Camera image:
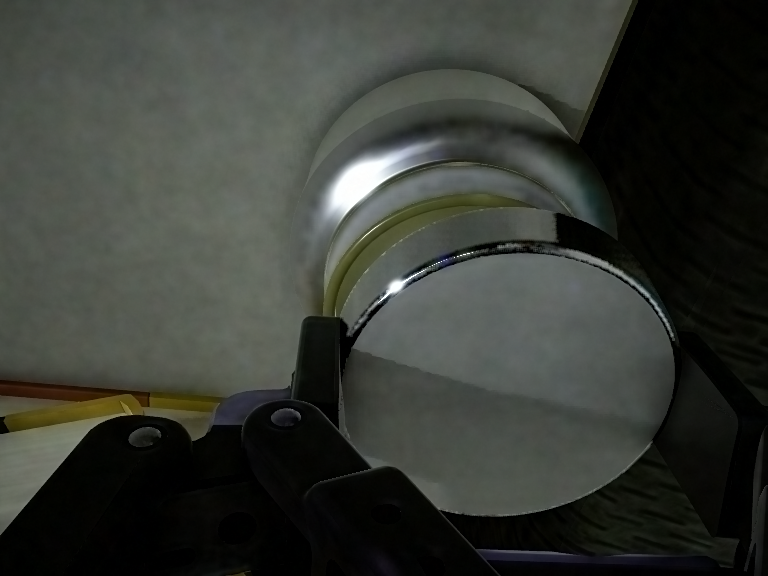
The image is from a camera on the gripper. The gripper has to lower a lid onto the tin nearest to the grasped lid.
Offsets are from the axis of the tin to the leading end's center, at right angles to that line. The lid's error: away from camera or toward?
Toward the camera.

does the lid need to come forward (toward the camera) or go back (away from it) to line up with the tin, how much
back, 4 mm

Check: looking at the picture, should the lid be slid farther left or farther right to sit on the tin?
Farther left
